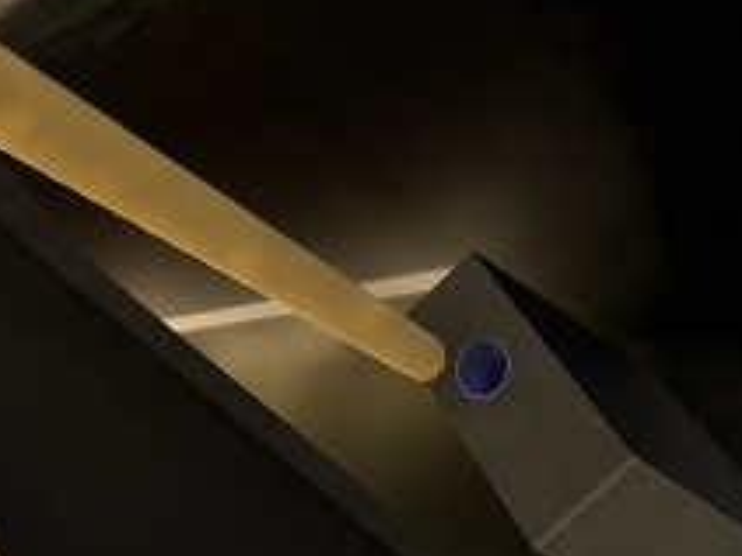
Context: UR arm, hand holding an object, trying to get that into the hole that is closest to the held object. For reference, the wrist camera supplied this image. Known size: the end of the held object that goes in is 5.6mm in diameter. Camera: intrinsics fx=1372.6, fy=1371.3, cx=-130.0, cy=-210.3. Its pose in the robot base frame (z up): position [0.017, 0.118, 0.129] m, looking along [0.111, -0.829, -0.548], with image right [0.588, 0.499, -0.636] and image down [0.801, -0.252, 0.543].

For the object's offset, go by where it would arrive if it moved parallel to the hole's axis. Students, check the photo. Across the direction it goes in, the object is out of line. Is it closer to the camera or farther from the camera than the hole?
Farther

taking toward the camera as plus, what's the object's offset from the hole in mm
-4 mm

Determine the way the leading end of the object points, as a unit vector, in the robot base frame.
[0.82, -0.32, -0.47]

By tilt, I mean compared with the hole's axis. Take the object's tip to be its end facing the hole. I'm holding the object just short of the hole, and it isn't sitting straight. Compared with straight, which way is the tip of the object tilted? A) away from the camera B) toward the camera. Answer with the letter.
A

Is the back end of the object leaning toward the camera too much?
Yes

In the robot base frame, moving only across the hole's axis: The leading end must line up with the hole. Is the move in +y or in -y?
+y

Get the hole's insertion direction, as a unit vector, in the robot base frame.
[0.93, 0.00, -0.37]

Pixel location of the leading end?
[425, 358]

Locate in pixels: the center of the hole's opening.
[482, 368]

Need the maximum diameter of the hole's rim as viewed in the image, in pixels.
56 px

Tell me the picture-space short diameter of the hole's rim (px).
48 px

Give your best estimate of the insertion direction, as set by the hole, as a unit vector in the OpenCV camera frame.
[0.78, 0.55, 0.30]

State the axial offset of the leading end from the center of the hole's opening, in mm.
4 mm

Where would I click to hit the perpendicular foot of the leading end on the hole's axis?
[457, 352]

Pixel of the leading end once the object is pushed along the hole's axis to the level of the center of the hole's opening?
[449, 373]
